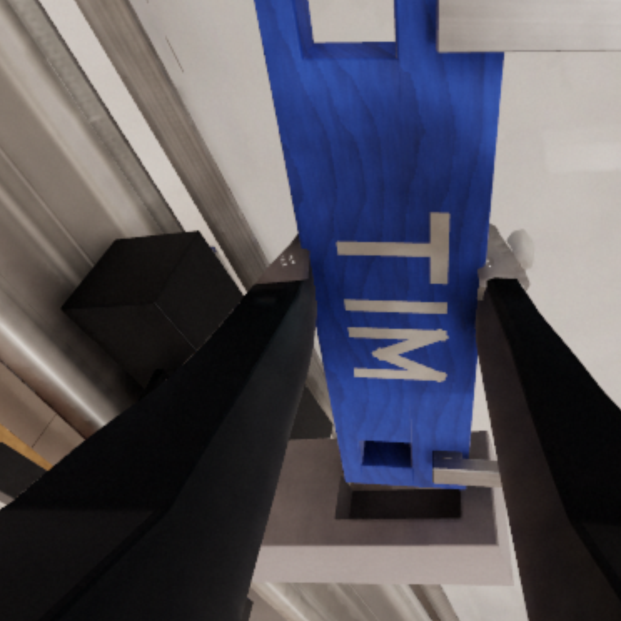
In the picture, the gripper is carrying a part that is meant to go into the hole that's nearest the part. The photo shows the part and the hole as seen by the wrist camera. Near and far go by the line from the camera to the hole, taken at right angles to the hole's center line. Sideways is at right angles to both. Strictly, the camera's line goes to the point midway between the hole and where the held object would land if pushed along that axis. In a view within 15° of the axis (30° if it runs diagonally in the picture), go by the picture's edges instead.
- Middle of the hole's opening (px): (397, 495)
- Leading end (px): (405, 470)
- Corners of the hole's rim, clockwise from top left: (340, 474), (459, 471), (461, 518), (334, 519)
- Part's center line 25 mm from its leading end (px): (403, 426)
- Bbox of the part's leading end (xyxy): [345, 452, 466, 490]
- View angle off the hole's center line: 23°
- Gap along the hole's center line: 9.3 mm
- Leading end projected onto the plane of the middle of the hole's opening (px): (412, 483)
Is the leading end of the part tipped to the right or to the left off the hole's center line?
Left
